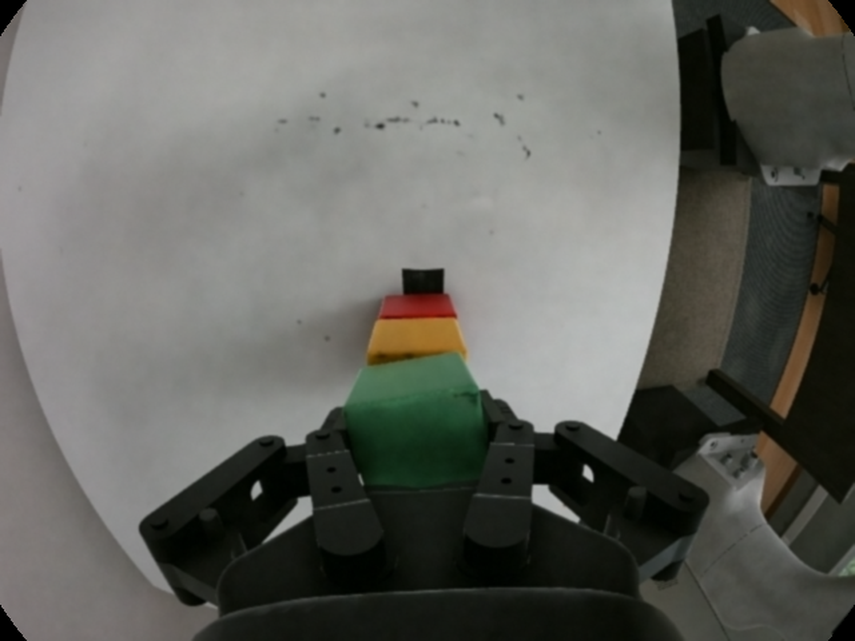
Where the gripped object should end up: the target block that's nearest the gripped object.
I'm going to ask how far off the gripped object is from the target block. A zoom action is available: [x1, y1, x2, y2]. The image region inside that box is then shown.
[280, 300, 500, 520]
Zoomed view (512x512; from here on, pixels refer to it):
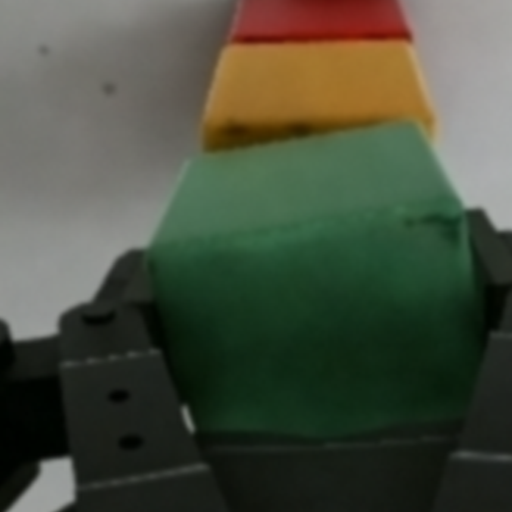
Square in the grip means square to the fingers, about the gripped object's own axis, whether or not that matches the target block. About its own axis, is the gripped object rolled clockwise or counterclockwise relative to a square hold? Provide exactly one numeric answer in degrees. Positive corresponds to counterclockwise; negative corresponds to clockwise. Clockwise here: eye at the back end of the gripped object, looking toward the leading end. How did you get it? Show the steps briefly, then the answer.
Across its leading end, its midline runs from [210, 262] to [436, 225]
Square in the fingers, that would run from [208, 249] to [437, 238]
So it's rolled about 7° counterclockwise
So: 7
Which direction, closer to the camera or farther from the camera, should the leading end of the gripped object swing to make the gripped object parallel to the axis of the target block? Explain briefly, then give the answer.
Leading end at [322, 245]
30 mm back along its center line: [325, 315]
If it were straight, that would be at [325, 339]
The difference has a component of 23.2 px closer to the camera
At about 4.45 px/mm, that's 23.2 / 4.45 = 5.2 mm
Its back end leans asin(5.2 / 30) = 10° that way, so its leading end points farther from the camera
So: Closer
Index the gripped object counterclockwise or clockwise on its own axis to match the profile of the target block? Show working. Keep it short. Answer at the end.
Across its leading end, its midline runs from [210, 262] to [436, 225]
Matched to the target block, that would run from [207, 248] to [437, 240]
So it's rolled about 8° counterclockwise
So: Clockwise
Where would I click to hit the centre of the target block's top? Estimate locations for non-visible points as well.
[322, 222]
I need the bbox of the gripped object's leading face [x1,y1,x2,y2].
[185, 115, 449, 358]
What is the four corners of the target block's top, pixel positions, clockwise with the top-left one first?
[200, 124], [436, 117], [429, 305], [221, 312]
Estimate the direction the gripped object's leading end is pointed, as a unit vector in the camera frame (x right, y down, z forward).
[-0.04, -0.17, 0.98]
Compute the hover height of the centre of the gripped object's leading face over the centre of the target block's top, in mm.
5.4 mm
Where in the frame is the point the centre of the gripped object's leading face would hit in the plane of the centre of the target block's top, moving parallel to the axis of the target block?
[322, 231]
